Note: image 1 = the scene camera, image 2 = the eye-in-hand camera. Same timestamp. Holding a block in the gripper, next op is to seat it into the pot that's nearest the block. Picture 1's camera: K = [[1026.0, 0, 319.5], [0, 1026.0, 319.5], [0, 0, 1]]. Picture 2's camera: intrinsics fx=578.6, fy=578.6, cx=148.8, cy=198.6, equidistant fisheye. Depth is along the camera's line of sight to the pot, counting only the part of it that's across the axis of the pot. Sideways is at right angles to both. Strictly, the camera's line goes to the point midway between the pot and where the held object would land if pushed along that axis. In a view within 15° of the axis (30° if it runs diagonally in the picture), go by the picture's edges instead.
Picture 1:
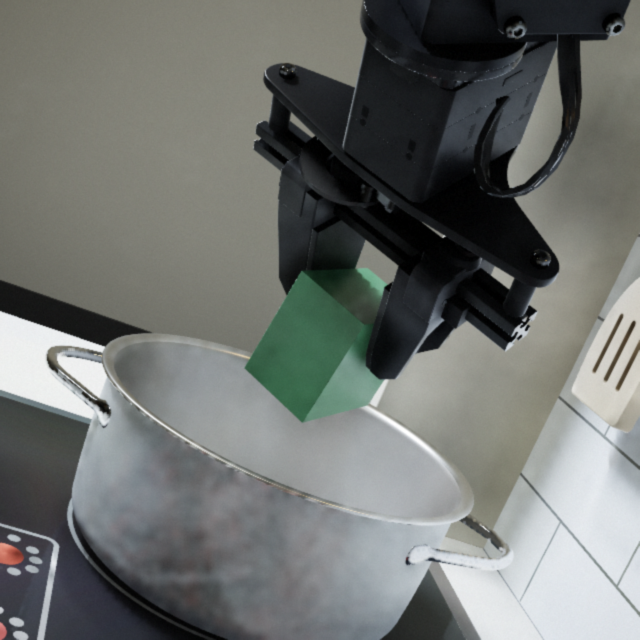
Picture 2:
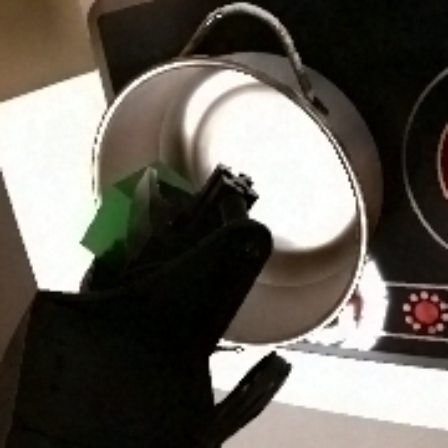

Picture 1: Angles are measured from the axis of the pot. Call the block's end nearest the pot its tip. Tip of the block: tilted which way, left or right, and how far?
8° to the left
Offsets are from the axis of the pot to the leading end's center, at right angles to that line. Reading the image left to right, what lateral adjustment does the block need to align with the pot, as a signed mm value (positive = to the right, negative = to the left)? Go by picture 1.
-1 mm
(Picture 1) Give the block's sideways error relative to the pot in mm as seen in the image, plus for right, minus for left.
+1 mm
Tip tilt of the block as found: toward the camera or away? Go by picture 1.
As found, the tip is tilted 11° away from the camera.
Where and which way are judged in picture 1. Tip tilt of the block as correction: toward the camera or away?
As correction, the tip should be tilted 11° toward the camera.
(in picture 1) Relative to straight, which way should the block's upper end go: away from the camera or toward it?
Its upper end should go away from the camera.
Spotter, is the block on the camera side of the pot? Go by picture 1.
No
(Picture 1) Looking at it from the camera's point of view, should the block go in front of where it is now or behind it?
front
